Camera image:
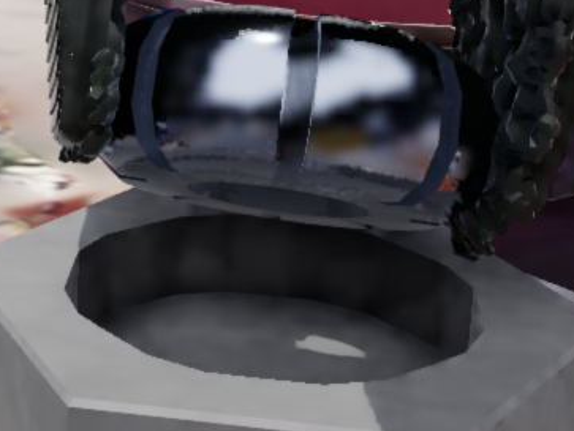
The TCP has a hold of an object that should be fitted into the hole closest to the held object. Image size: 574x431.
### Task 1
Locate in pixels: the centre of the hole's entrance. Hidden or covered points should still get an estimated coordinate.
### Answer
(270, 288)
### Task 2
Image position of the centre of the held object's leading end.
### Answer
(277, 200)
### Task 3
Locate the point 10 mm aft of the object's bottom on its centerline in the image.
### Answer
(289, 101)
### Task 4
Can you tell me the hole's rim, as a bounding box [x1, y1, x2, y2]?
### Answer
[63, 214, 482, 384]
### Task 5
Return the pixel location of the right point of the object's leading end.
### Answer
(467, 228)
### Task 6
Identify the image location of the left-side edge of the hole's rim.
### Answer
(65, 268)
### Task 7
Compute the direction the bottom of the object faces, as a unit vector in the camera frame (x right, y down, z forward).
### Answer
[-0.16, 0.96, -0.25]
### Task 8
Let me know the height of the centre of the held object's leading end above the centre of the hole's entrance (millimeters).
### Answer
9.3 mm
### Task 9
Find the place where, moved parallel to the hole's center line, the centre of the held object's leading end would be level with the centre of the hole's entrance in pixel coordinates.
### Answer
(271, 288)
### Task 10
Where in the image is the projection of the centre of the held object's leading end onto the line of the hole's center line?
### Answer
(276, 200)
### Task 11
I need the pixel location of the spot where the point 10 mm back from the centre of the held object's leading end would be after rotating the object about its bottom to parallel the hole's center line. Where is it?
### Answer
(283, 102)
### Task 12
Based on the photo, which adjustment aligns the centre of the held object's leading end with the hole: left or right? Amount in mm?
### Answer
Left, 0.1 mm
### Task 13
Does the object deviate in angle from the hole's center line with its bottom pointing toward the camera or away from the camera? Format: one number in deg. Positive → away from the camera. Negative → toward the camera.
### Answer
-27
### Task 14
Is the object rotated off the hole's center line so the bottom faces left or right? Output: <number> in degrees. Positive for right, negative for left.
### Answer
-3
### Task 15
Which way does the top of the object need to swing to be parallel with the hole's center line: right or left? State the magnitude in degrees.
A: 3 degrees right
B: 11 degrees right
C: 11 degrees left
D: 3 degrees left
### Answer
D
